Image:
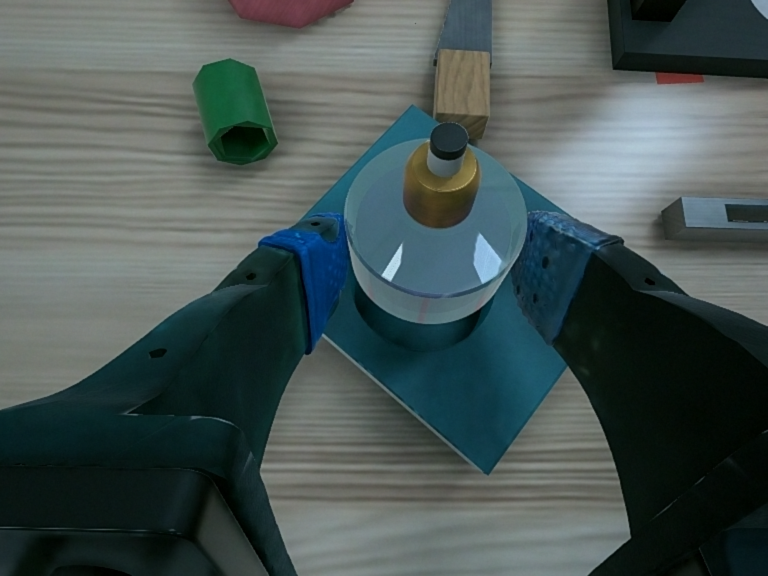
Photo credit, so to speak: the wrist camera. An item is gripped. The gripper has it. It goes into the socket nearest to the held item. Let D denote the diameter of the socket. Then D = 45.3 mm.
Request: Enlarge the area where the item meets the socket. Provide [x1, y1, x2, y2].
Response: [260, 120, 630, 490]
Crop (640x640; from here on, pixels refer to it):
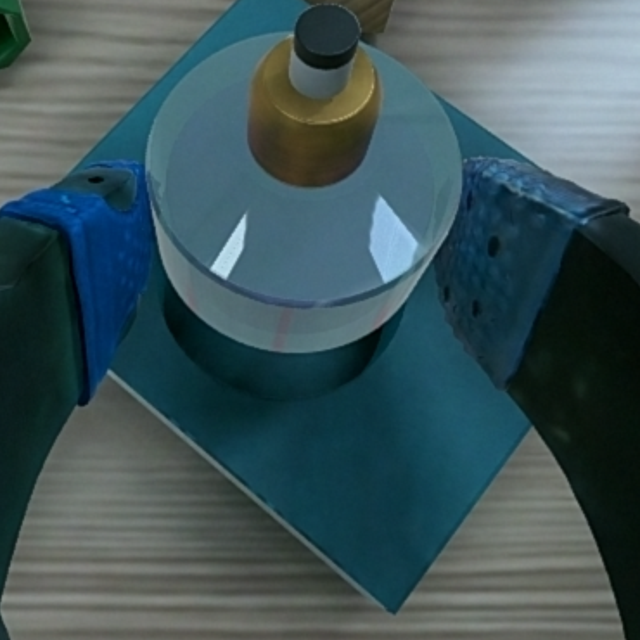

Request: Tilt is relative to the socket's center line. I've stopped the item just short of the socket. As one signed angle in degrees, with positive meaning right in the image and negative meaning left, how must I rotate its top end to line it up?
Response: 2°

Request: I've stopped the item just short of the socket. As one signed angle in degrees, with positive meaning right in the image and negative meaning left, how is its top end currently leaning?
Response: -2°

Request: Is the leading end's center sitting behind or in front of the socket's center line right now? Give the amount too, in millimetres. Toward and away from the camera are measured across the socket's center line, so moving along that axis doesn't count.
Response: Behind, 4 mm

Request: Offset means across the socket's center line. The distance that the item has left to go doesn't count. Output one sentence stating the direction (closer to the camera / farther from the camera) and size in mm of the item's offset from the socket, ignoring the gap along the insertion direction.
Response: The item is 4 mm farther from the camera.

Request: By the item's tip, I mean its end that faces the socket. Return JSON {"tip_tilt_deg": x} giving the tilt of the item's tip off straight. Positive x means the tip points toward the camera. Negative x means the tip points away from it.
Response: {"tip_tilt_deg": 5}

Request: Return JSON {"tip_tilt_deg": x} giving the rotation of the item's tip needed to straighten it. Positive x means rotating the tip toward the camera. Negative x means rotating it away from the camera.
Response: {"tip_tilt_deg": -5}

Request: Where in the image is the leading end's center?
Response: x=290, y=226

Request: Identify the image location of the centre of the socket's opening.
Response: x=281, y=272

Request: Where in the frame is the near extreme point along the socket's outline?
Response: x=249, y=394

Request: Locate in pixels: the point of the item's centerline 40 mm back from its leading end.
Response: x=319, y=74

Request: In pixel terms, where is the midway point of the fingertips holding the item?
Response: x=294, y=167

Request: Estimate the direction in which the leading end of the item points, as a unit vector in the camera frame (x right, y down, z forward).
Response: [0.01, 0.36, 0.93]

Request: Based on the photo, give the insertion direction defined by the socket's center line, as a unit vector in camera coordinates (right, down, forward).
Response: [0.00, 0.27, 0.96]

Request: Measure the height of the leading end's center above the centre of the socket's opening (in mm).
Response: 14 mm

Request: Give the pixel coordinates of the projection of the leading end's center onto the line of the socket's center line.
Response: x=288, y=247

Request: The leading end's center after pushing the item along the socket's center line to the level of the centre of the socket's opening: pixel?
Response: x=284, y=253
